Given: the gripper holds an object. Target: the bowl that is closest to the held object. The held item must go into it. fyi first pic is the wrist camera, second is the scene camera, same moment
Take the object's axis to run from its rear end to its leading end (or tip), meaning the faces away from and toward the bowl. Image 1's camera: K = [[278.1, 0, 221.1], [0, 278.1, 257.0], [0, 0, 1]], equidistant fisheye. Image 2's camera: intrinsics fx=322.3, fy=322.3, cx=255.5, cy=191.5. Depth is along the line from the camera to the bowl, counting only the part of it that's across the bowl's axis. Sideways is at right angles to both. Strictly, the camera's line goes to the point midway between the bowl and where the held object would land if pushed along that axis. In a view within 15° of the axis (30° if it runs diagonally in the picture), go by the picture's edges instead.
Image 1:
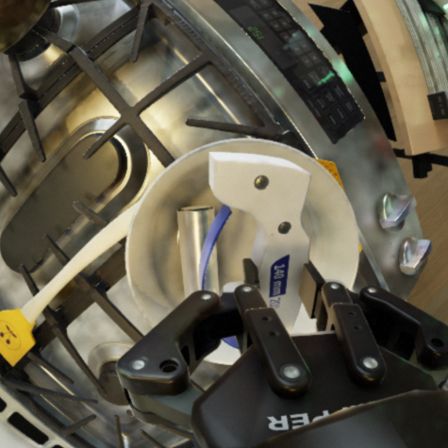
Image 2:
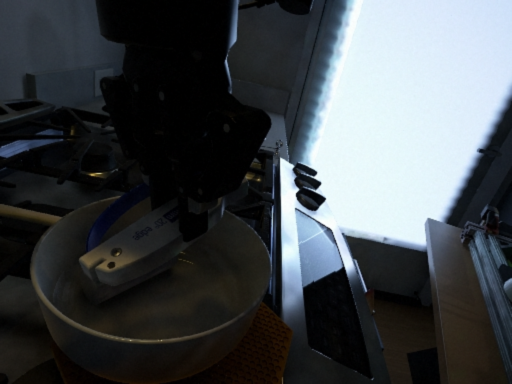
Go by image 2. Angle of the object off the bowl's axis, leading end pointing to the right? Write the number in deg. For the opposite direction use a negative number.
9
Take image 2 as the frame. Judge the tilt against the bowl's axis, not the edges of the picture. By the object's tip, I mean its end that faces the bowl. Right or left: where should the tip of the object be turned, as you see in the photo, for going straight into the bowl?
left
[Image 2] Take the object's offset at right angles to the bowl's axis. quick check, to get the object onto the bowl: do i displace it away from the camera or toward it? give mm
toward the camera, 8.0 mm
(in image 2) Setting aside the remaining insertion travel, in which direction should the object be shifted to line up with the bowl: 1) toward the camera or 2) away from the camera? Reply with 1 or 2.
1
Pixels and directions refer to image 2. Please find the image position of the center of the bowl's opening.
(164, 247)
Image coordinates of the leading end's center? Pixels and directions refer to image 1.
(249, 265)
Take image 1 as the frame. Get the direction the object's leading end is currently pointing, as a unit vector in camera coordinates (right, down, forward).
[-0.17, -0.54, 0.83]
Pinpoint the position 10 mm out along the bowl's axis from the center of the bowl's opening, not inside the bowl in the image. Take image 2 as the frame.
(165, 236)
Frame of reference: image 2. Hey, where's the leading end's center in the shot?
(171, 217)
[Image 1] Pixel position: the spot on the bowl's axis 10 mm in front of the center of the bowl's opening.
(252, 269)
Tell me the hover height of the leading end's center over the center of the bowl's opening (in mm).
23.1 mm
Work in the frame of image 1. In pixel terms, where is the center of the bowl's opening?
(250, 265)
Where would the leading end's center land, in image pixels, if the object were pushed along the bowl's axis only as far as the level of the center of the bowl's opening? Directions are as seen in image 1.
(244, 255)
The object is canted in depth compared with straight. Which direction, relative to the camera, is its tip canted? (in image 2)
Away from the camera
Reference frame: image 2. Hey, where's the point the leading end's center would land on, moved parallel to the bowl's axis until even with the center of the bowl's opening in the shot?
(168, 241)
